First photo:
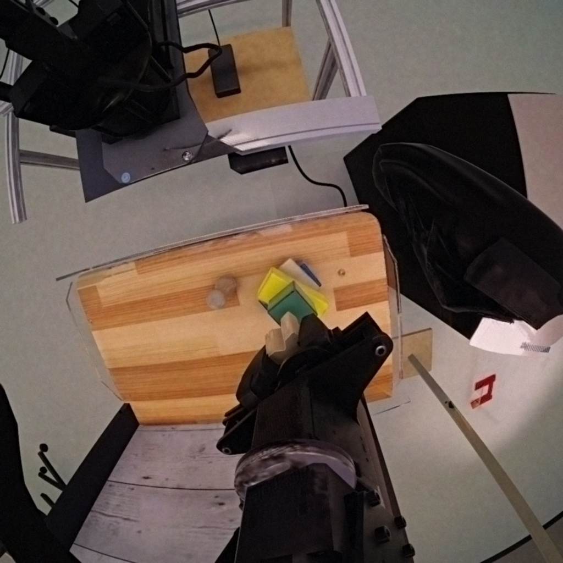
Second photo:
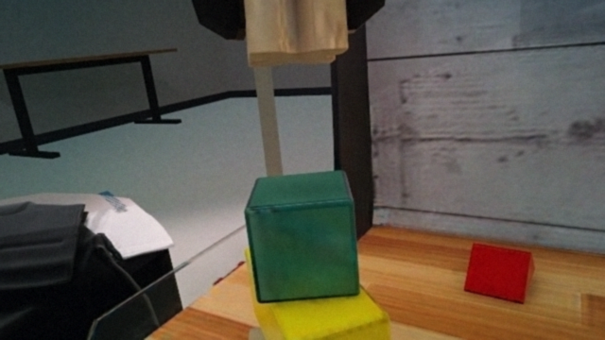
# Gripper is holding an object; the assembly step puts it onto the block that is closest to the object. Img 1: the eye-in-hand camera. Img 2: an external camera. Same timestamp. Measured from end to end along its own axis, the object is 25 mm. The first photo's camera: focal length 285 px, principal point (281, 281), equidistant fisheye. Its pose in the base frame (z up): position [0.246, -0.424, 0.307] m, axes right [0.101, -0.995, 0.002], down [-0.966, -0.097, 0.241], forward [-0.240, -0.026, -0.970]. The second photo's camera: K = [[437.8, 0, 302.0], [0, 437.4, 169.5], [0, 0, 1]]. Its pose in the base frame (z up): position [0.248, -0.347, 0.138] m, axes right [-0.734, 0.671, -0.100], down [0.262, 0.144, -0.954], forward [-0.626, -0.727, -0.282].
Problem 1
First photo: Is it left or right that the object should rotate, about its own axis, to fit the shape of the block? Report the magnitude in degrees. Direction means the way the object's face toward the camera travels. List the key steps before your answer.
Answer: Across its leading end, its midline runs from (277, 345) to (302, 320)
Matched to the block, that would run from (275, 344) to (304, 322)
So it's rolled about 9° left
Final answer: right, 9°
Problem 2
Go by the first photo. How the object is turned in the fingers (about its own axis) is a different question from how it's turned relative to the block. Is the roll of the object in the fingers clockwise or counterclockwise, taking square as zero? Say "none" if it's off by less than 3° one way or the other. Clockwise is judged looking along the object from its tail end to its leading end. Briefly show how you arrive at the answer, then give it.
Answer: Across its leading end, its midline runs from (277, 345) to (302, 320)
Square in the fingers, that would run from (275, 344) to (304, 322)
So it's rolled about 9° counterclockwise
Final answer: counterclockwise
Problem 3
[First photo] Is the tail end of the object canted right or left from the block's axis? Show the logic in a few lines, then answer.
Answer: Leading end at (289, 333)
20 mm back along its center line: (293, 351)
If it were straight, that would be at (290, 347)
The difference has a component of 2.8 px right
At about 1.66 px/mm, that's 2.8 / 1.66 = 1.7 mm
Its tail end leans asin(1.7 / 20) = 5° that way, so its leading end points left
Final answer: right
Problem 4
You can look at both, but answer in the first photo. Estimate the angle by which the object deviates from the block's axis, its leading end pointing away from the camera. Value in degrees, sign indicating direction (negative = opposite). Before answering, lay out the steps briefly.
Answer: Leading end at (289, 333)
20 mm back along its center line: (293, 351)
If it were straight, that would be at (290, 347)
The difference has a component of 4.6 px away from the camera
At about 1.46 px/mm, that's 4.6 / 1.46 = 3.2 mm
Its tail end leans asin(3.2 / 20) = 9° that way, so its leading end points towards the camera
Final answer: -9
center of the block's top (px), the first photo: (292, 314)
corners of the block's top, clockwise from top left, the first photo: (266, 312), (295, 288), (318, 315), (290, 337)
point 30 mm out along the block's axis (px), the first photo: (294, 329)
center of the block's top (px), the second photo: (299, 186)
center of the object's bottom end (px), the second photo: (294, 59)
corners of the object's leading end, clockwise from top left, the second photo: (248, 54), (350, 48), (331, 63), (248, 67)
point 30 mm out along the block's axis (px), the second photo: (288, 84)
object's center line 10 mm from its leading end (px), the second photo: (292, 20)
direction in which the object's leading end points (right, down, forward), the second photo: [0.07, 0.99, 0.11]
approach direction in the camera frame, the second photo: [0.10, 0.95, 0.28]
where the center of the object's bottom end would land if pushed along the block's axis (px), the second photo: (308, 188)
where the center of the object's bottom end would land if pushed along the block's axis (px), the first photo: (288, 314)
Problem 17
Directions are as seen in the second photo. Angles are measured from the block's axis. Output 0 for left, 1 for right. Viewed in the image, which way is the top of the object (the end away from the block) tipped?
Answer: 1
